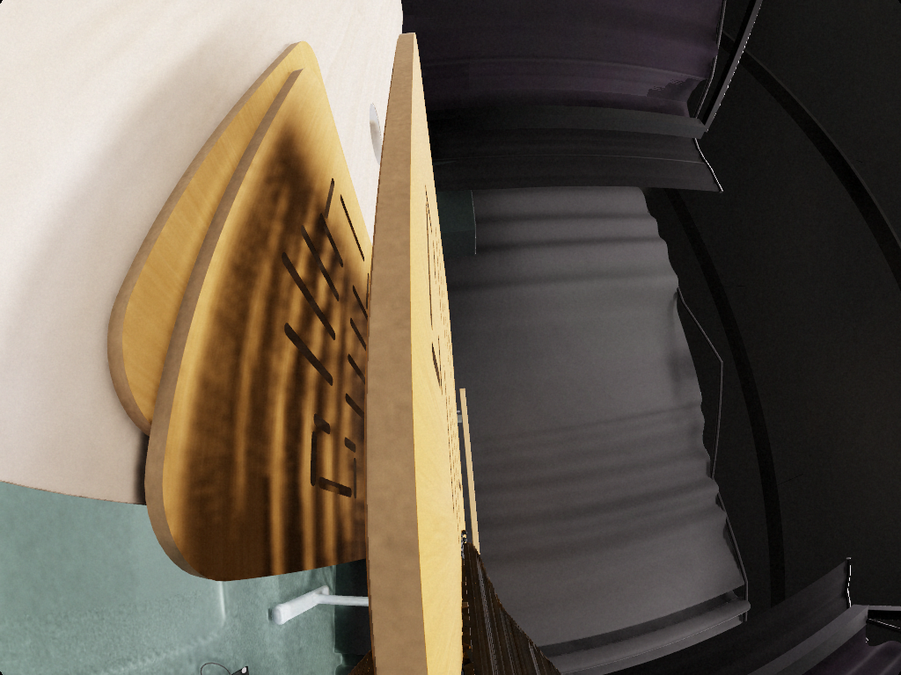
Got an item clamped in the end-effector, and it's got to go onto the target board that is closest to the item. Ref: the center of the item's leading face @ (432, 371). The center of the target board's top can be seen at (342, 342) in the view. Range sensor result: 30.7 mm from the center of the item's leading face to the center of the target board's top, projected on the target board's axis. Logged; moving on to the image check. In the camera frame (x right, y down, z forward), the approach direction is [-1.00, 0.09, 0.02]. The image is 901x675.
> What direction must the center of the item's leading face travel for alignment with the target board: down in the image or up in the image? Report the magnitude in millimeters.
up, 11.2 mm
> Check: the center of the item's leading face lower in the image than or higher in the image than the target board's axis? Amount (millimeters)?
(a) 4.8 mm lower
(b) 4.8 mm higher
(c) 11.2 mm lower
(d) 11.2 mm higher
c
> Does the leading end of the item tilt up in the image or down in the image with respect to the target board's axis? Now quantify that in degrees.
0°
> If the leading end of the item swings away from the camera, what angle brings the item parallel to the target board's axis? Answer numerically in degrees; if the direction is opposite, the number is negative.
0
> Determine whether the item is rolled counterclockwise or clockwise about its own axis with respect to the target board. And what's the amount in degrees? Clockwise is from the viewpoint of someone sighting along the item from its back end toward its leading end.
0°
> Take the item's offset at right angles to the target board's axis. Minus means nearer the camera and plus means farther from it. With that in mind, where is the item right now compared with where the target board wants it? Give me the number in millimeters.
-16.5 mm
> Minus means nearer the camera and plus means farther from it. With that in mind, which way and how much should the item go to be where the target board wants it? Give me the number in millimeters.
+16.5 mm
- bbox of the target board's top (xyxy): [157, 53, 391, 589]
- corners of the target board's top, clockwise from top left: (312, 53), (387, 290), (391, 552), (157, 589)
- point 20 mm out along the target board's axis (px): (400, 336)
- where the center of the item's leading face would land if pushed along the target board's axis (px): (328, 379)
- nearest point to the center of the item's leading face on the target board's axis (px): (433, 333)
